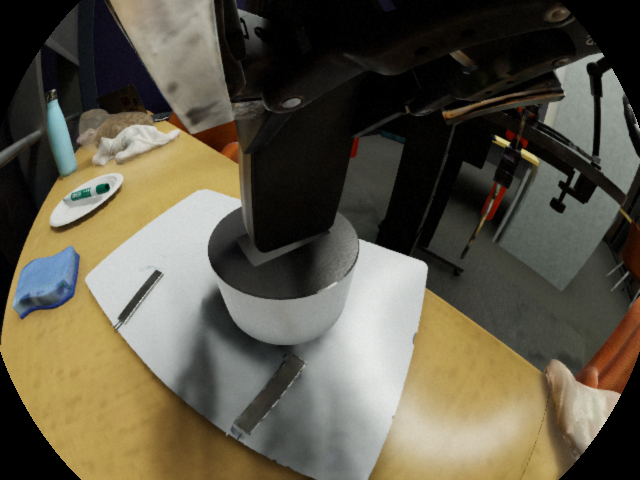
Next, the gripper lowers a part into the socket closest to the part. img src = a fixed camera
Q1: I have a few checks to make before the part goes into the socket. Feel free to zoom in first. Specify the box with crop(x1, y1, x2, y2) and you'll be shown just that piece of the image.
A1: crop(100, 10, 400, 310)
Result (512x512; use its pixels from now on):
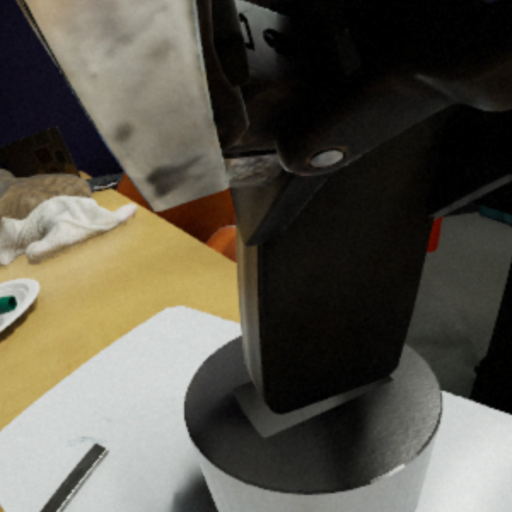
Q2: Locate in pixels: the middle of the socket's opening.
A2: [312, 384]
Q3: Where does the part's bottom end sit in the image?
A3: [320, 373]
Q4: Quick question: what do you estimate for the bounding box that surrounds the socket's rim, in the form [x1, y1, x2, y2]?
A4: [228, 343, 395, 439]
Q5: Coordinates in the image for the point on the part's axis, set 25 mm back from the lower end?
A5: [325, 317]
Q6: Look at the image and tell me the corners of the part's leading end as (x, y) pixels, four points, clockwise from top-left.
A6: [249, 370], [355, 338], [392, 377], [277, 418]
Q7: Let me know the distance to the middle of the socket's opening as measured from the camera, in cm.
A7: 14.5 cm
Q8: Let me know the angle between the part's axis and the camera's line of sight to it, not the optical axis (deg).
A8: 48
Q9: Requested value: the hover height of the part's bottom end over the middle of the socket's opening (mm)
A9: 2.0
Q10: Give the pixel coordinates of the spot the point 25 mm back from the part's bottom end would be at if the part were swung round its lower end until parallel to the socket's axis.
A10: [320, 314]
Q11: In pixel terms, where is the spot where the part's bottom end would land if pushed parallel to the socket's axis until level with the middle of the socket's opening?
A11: [320, 377]
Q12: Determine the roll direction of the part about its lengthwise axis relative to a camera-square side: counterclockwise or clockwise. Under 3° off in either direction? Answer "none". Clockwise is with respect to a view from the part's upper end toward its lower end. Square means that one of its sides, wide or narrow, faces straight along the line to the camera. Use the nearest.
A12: Counterclockwise
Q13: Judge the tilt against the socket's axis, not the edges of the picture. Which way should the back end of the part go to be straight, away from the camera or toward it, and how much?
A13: Away from the camera, 4 degrees.
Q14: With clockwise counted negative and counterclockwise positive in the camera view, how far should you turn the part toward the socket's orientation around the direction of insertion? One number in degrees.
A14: +4°
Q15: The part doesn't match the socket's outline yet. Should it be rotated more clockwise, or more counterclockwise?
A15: It should be rotated more counterclockwise.
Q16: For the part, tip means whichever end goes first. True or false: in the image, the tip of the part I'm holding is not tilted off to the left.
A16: False
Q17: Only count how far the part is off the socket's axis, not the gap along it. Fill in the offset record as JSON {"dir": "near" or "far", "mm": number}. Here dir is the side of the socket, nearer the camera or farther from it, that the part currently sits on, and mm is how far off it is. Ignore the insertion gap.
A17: {"dir": "far", "mm": 3.6}
